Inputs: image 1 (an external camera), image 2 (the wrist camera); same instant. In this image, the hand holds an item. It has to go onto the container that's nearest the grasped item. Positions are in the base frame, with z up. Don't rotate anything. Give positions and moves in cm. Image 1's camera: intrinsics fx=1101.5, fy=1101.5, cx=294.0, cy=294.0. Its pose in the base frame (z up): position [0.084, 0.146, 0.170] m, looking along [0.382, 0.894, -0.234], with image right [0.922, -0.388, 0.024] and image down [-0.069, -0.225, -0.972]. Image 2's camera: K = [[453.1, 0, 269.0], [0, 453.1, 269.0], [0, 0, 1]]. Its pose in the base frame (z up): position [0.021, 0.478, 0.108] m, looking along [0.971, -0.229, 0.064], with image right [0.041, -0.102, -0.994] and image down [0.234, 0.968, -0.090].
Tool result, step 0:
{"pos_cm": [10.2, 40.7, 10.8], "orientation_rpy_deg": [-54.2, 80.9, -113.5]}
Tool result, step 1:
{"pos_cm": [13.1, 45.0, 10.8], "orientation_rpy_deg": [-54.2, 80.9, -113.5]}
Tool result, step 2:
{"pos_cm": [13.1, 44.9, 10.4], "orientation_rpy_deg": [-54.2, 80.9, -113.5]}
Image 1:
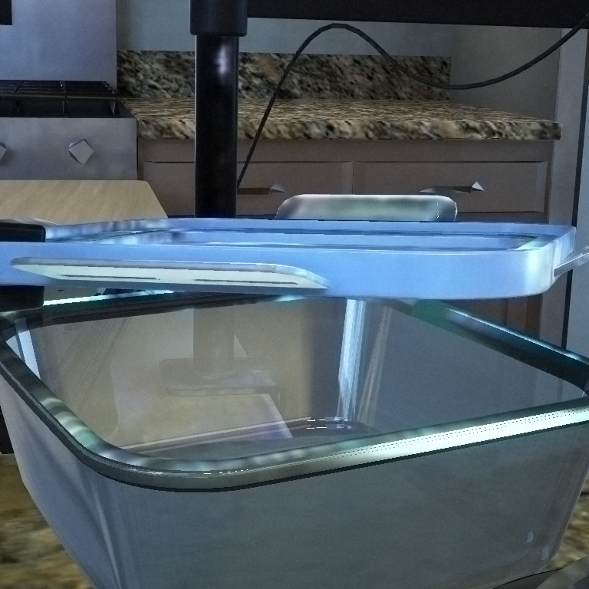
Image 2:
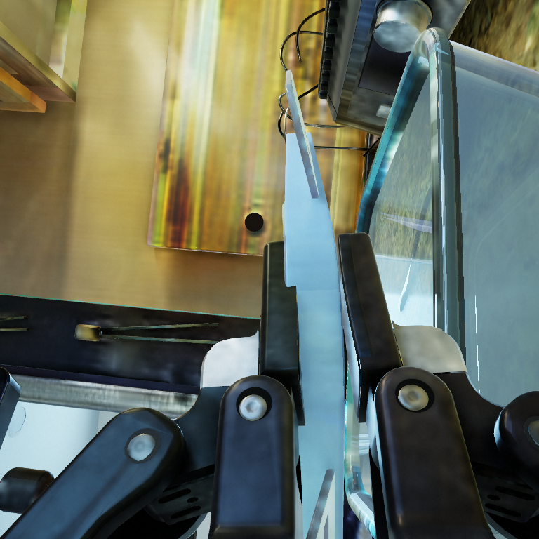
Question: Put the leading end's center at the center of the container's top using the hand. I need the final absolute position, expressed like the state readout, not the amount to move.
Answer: [11.9, 42.8, 8.5]
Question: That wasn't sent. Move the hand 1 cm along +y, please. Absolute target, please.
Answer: [13.1, 45.9, 10.4]
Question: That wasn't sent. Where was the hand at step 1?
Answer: [13.1, 45.0, 10.8]
